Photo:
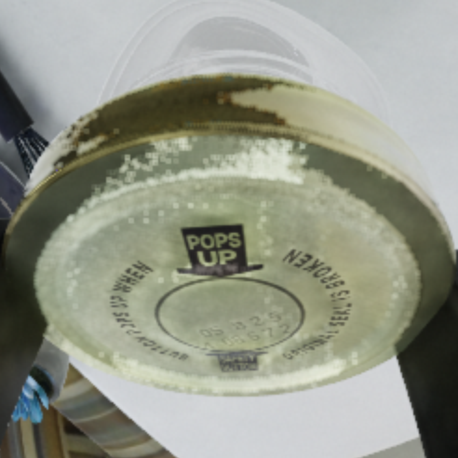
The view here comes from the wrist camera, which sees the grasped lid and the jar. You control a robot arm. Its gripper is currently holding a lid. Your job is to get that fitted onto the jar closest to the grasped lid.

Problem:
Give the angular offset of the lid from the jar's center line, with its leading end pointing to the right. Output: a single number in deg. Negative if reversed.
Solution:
-1

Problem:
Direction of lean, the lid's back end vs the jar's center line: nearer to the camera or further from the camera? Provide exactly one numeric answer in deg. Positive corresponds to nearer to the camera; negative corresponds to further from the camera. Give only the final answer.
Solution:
-19

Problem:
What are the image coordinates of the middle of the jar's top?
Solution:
(237, 224)

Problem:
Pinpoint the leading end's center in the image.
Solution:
(228, 263)

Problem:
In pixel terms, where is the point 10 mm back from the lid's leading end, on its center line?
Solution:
(227, 319)

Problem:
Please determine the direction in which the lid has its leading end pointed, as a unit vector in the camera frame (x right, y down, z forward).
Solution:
[0.08, -0.80, 0.60]

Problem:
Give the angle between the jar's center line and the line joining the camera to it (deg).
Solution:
28°

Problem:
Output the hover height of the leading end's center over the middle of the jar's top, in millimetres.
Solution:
13.1 mm

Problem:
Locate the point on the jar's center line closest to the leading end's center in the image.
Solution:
(237, 263)

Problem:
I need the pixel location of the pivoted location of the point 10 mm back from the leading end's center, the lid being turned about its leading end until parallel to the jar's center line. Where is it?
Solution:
(227, 303)

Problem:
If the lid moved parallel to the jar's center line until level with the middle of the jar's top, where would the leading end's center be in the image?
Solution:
(230, 224)
